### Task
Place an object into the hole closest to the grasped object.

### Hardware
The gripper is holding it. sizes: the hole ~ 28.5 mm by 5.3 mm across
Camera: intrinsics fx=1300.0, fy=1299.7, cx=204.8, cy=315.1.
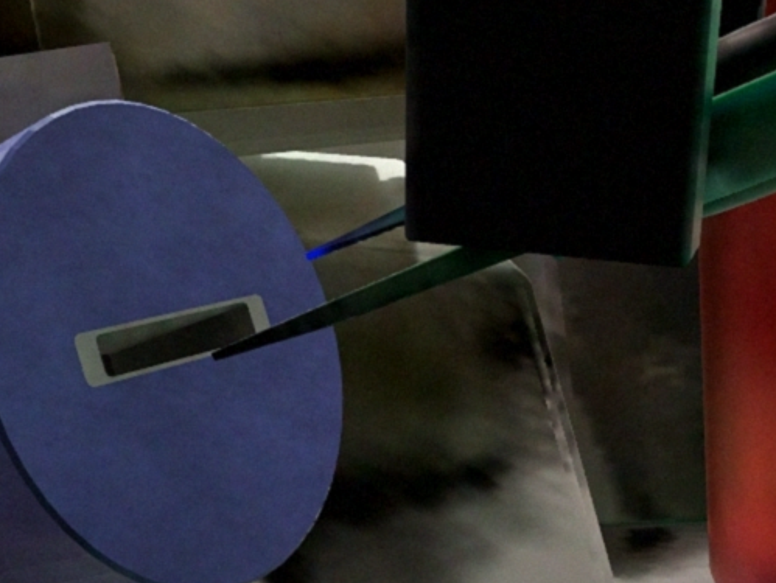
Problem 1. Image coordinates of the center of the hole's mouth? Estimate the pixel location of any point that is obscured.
[181, 337]

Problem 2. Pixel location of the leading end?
[257, 306]

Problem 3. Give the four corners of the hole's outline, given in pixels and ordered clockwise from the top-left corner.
[94, 335], [246, 301], [257, 338], [107, 378]

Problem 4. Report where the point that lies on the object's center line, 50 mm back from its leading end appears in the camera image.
[674, 135]

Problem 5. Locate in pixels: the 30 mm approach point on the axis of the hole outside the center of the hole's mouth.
[366, 269]

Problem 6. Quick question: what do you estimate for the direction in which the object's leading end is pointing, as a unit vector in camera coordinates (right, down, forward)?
[-0.75, 0.31, 0.59]

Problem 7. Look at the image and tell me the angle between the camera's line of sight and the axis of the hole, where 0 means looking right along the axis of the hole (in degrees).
47 deg

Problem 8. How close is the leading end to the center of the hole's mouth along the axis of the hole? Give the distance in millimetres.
17 mm

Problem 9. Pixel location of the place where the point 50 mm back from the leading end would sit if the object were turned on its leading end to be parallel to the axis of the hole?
[663, 156]

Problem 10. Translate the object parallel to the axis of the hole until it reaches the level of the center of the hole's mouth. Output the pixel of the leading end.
[157, 343]

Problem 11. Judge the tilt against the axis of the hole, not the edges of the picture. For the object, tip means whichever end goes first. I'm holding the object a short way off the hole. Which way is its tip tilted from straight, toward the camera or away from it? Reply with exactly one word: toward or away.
toward

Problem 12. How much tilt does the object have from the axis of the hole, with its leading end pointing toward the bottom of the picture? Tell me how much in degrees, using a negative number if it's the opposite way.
2

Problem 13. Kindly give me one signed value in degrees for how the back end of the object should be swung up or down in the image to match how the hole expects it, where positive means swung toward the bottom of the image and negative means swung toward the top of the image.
+2°

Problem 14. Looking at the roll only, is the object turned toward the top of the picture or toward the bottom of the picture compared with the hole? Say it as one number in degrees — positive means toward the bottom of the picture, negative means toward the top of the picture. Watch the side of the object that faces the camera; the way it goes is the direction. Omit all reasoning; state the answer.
21

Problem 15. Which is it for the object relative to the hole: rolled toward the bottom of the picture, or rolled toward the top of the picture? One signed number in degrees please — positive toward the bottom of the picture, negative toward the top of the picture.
21

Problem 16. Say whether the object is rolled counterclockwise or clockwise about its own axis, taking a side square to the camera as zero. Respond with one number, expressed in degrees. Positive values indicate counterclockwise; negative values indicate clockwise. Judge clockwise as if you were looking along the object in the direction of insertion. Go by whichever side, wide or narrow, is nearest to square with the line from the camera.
15

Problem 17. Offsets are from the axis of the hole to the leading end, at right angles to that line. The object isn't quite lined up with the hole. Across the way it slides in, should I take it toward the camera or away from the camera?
away

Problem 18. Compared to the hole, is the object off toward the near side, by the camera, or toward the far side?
Toward the near side, 4 mm.
